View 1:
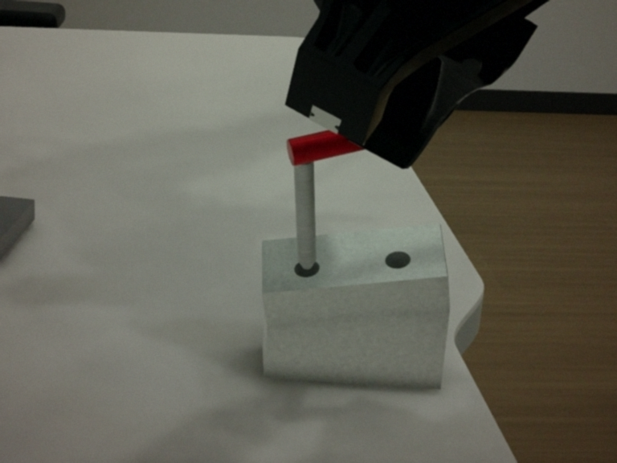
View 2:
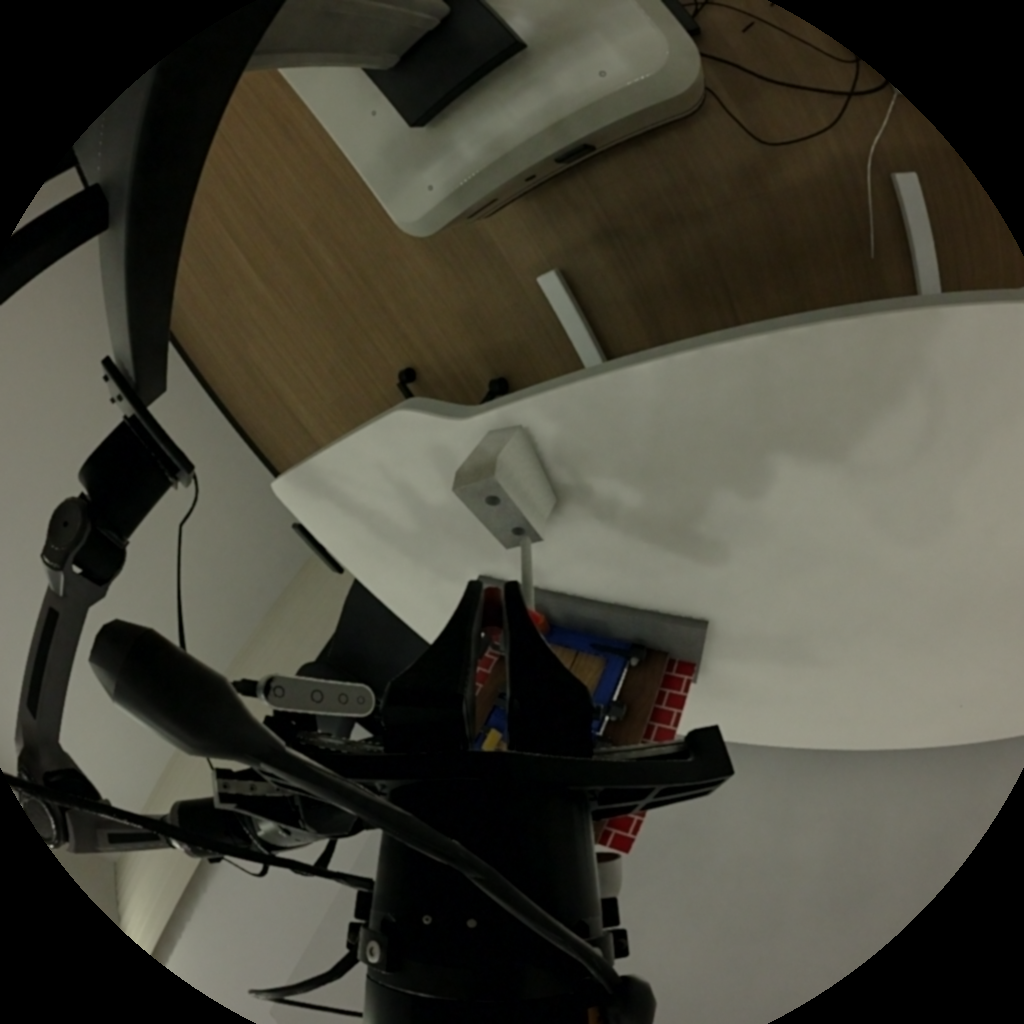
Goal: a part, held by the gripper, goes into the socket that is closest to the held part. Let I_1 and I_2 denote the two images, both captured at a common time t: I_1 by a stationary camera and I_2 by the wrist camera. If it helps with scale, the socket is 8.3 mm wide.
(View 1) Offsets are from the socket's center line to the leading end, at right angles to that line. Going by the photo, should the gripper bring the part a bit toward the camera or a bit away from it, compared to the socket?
A bit away from the camera, 5.2 mm.
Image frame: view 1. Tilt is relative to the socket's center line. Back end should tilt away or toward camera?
away
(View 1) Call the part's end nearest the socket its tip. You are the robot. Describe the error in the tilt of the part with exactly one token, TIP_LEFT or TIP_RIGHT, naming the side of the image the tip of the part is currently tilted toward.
TIP_LEFT
